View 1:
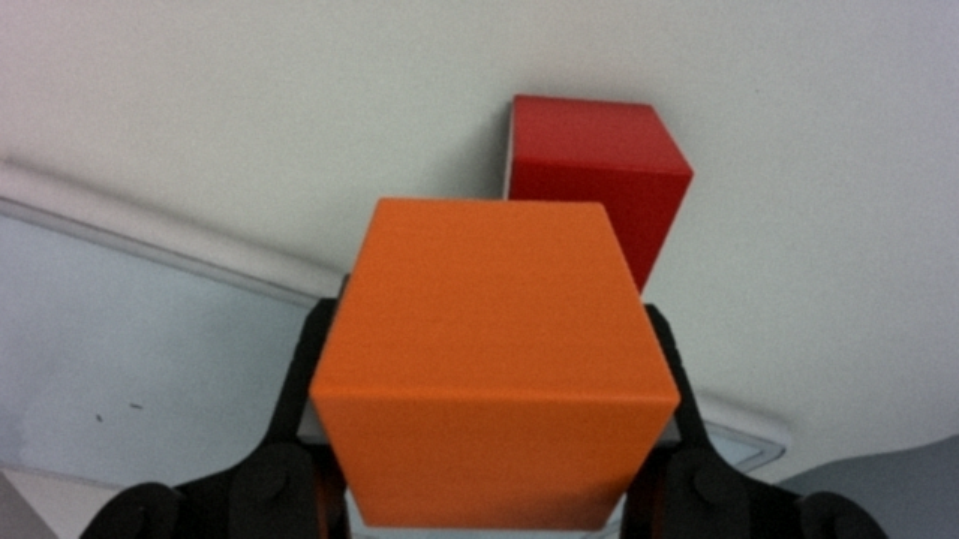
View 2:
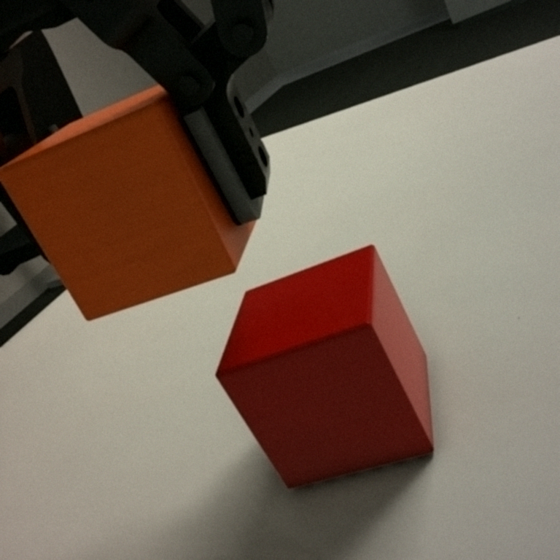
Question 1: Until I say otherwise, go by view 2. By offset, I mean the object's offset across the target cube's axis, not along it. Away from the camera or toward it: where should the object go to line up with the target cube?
Toward it

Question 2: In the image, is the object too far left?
Yes

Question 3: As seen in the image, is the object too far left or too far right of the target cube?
Too far left

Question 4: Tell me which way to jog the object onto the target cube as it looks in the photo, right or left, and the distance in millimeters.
Right, 25.3 millimeters

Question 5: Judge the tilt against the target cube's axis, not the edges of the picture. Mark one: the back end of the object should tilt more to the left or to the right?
left
